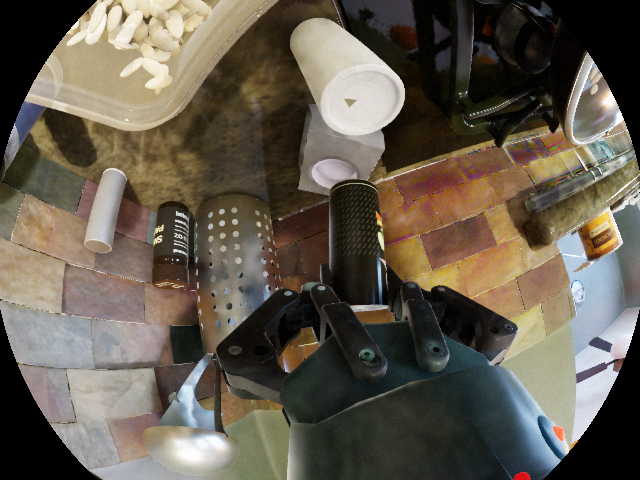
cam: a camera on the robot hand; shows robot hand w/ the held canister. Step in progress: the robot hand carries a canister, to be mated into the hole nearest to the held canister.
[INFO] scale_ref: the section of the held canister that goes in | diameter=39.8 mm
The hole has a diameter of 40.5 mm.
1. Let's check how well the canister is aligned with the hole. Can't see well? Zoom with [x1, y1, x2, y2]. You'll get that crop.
[190, 140, 440, 390]
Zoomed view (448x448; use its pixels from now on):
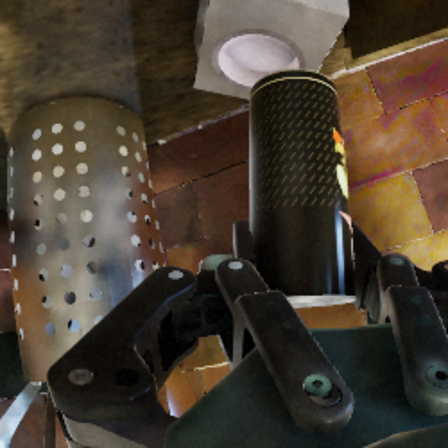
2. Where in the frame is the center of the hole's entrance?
[258, 63]
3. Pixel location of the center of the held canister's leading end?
[293, 94]
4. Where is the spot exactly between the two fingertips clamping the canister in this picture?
[293, 241]
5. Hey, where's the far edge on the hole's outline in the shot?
[257, 88]
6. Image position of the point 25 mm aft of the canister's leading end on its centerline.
[297, 143]
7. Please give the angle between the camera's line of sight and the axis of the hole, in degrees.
48
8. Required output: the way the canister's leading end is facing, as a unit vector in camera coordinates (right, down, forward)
[0.00, -0.93, 0.37]
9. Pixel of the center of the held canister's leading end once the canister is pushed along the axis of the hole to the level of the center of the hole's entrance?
[295, 57]
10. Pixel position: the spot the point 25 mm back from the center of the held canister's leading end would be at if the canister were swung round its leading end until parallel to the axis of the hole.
[290, 141]
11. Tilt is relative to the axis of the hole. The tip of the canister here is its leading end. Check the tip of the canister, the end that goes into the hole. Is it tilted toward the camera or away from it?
Toward the camera
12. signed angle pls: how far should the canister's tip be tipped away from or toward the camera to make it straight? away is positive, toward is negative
+4°
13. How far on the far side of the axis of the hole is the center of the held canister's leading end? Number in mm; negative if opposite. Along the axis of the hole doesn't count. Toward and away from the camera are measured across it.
-7.0
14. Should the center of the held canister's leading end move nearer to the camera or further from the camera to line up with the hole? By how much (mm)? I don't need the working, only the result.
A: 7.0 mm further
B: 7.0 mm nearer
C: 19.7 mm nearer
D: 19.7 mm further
A
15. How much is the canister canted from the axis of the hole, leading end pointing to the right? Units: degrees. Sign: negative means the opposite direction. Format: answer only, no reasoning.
-7
